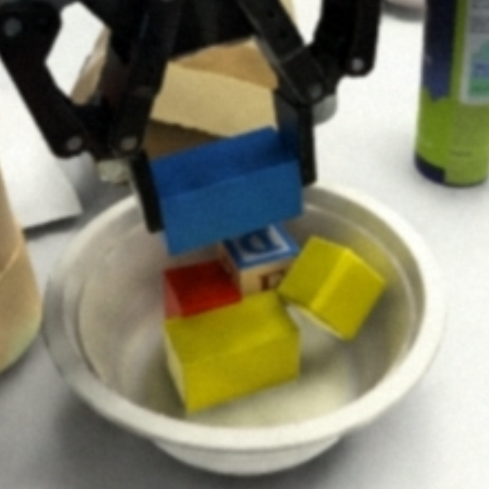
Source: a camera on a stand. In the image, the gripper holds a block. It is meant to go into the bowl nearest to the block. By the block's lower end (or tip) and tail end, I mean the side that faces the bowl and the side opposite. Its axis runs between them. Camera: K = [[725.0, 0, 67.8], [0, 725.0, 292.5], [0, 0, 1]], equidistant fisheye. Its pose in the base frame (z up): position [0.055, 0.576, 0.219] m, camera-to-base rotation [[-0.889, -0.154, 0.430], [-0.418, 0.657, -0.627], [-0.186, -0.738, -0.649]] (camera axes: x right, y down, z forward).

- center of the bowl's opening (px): [243, 279]
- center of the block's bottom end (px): [226, 216]
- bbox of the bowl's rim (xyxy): [63, 178, 424, 426]
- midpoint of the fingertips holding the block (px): [229, 206]
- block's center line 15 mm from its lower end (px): [222, 188]
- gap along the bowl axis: 3.1 mm
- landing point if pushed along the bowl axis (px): [226, 222]
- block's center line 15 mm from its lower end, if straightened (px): [223, 186]
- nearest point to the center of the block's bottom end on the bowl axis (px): [243, 273]
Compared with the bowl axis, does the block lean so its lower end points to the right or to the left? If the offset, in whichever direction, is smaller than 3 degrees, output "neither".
neither
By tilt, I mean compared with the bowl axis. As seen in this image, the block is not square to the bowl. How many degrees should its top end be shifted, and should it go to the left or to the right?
2.2 degrees, to the right
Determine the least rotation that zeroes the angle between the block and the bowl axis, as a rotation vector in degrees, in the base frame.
[3, -1, 0]
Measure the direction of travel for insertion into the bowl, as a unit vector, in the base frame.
[0.00, 0.00, -1.00]
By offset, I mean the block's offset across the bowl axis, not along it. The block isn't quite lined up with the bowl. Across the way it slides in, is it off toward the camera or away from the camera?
away
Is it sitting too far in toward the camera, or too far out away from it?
Too far out away from it
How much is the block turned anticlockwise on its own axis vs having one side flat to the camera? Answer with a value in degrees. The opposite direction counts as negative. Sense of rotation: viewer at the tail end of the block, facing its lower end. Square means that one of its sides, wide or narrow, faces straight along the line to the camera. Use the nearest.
16.8
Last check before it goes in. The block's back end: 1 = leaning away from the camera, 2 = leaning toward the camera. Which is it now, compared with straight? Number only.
2
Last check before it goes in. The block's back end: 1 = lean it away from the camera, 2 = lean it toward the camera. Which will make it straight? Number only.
1
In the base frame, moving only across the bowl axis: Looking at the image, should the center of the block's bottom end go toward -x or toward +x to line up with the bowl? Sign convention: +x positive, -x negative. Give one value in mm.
-16.0
